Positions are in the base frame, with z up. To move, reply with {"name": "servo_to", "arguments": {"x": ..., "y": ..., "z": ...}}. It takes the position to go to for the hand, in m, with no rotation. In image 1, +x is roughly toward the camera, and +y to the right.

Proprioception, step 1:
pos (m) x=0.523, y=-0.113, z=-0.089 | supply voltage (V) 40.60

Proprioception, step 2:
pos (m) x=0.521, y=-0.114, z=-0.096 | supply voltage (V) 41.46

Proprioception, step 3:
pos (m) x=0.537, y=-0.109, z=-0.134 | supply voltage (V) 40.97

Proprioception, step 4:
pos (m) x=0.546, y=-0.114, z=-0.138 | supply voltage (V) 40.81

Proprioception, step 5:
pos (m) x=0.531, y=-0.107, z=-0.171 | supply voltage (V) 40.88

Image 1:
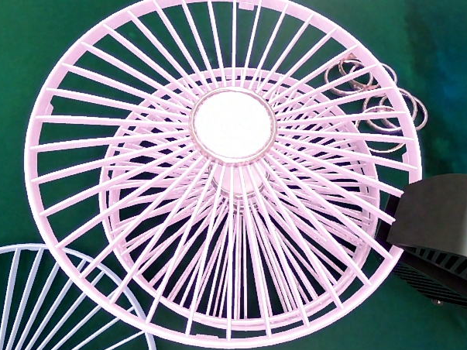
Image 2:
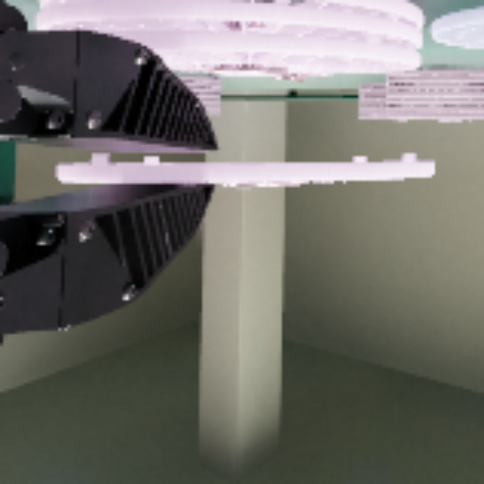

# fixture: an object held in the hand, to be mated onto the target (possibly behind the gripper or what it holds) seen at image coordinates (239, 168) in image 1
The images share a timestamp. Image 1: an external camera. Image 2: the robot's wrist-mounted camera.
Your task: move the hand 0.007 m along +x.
{"name": "servo_to", "arguments": {"x": 0.538, "y": -0.107, "z": -0.171}}
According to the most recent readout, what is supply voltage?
40.88 V
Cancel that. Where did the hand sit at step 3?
x=0.537, y=-0.109, z=-0.134
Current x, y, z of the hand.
x=0.531, y=-0.107, z=-0.171
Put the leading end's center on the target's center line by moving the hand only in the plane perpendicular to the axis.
{"name": "servo_to", "arguments": {"x": 0.526, "y": -0.102, "z": -0.171}}
